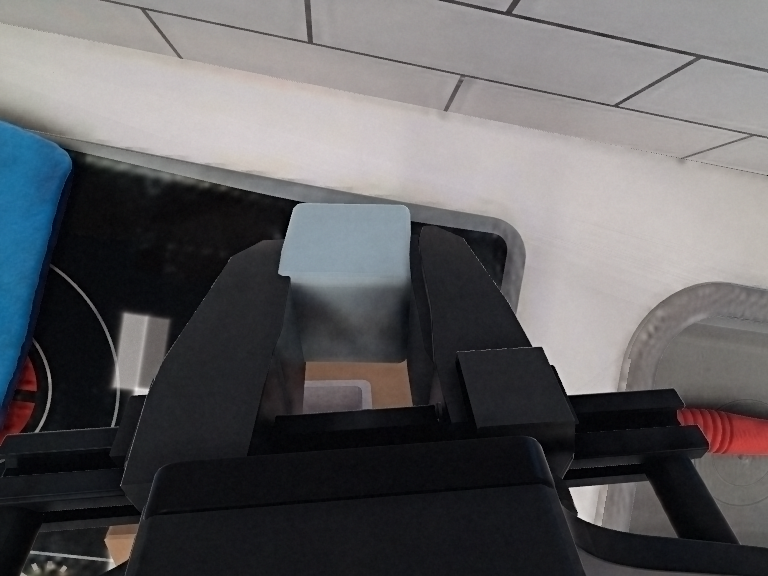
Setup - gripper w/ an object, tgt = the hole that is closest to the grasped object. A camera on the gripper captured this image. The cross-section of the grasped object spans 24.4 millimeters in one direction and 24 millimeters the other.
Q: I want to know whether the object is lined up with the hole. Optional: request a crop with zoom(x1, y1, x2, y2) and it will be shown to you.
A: zoom(60, 136, 500, 576)
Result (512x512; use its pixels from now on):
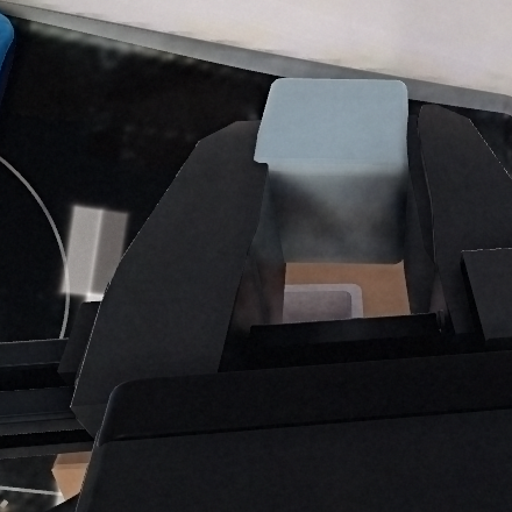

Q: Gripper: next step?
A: Tilt the object's rear end 4° to the right and 12° away from the viewer, pivoting on its leading end. Turn it 5° anticlockwise, as seen from its rear end. Move the object 11 mm to the left. Then slide it straight in.

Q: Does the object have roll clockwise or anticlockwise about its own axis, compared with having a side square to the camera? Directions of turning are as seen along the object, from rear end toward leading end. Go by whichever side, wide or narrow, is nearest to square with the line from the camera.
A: clockwise

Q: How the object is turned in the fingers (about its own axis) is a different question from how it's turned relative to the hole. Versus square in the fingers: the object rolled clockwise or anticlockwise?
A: clockwise

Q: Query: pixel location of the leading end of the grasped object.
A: (340, 217)

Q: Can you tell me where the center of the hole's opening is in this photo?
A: (289, 335)

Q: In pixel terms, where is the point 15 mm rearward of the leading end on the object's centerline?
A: (336, 159)

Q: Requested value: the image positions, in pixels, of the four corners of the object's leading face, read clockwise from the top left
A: (286, 173), (402, 175), (403, 268), (267, 266)

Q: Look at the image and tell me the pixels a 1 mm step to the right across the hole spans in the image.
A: 4.6

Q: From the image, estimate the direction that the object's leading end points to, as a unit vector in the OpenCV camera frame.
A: [0.00, 0.72, 0.69]

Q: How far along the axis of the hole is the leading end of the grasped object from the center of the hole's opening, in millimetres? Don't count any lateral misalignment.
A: 31 mm

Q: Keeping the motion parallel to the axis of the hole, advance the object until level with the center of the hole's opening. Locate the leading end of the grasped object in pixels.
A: (338, 332)
